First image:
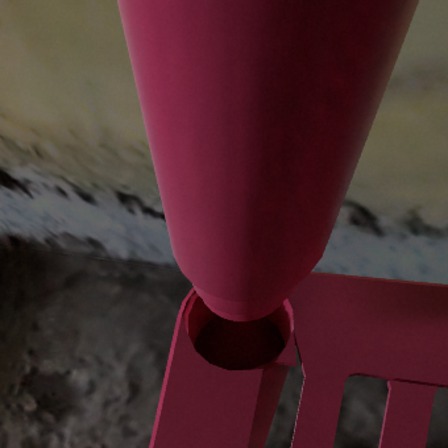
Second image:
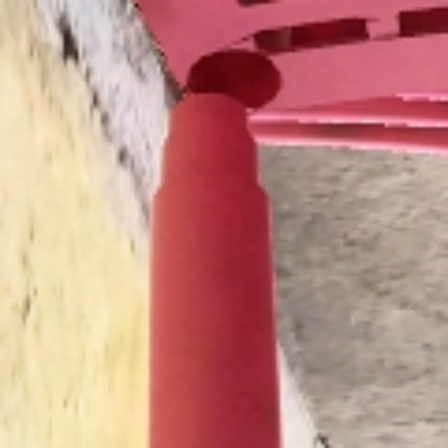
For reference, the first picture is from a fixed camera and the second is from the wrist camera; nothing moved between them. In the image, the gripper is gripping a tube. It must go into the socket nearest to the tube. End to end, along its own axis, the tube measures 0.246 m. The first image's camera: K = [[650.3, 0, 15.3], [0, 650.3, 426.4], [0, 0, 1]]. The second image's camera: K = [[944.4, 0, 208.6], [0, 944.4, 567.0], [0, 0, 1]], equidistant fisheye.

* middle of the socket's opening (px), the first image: (239, 322)
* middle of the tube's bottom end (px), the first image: (244, 277)
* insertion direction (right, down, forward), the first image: [0.31, 0.18, 0.93]
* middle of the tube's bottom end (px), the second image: (208, 119)
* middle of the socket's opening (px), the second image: (234, 80)
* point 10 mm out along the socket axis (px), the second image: (233, 113)
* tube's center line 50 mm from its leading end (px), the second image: (212, 309)
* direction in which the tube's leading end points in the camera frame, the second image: [-0.01, -0.97, 0.26]
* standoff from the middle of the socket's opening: 1.1 cm
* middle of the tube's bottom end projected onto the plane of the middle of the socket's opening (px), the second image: (210, 85)
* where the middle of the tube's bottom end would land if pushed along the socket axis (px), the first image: (243, 297)
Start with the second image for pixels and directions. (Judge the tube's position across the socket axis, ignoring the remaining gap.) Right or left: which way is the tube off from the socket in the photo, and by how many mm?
Left, 5 mm
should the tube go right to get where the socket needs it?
yes
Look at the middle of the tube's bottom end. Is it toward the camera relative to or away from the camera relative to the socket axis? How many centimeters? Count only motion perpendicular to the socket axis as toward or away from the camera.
away, 0.2 cm
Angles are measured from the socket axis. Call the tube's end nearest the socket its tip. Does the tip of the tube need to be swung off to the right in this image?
Yes.
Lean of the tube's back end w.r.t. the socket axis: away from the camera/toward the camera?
toward
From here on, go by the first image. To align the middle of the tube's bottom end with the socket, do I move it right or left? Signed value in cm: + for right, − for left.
-0.1
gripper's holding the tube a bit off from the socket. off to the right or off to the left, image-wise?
to the right
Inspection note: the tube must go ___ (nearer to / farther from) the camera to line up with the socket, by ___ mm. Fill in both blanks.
Nearer to, 6 mm
